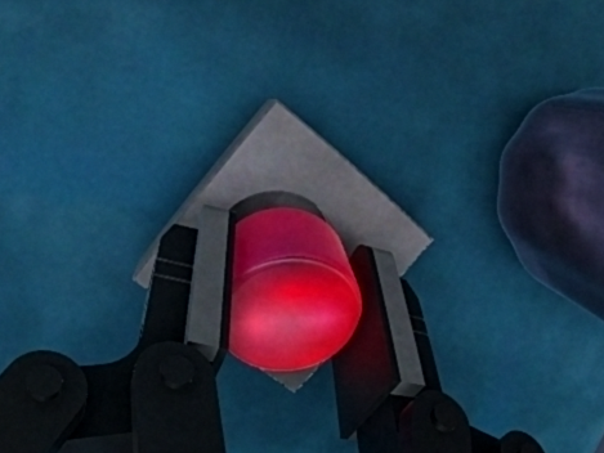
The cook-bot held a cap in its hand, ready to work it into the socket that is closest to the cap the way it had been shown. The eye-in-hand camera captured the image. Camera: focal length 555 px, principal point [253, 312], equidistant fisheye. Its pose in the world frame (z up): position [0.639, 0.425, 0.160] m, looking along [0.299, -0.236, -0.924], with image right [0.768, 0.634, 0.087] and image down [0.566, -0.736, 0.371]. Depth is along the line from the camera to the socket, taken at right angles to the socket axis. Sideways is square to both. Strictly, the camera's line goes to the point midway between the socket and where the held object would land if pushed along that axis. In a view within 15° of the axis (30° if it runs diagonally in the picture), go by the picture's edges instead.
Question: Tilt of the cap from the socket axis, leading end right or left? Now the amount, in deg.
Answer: Right, 7°
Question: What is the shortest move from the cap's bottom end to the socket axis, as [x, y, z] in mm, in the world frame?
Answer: [0.1, 0.0, 0.0]
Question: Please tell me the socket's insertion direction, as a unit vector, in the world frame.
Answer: [0.00, 0.00, -1.00]
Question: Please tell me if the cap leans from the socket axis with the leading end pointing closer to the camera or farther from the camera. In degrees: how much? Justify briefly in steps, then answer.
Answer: Leading end at [279, 267]
10 mm back along its center line: [284, 293]
If it were straight, that would be at [285, 281]
The difference has a component of 10.7 px farther from the camera
At about 4.46 px/mm, that's 10.7 / 4.46 = 2.4 mm
Its tail end leans asin(2.4 / 10) = 14° that way, so its leading end points closer to the camera
=> Closer, 14°
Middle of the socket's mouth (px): [274, 255]
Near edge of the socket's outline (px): [248, 196]
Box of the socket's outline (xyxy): [208, 190, 339, 316]
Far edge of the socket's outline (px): [299, 311]
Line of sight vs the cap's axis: 33°
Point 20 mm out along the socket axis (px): [286, 282]
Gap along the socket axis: 9.6 mm
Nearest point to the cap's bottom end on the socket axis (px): [279, 267]
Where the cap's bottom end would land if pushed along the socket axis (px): [274, 255]
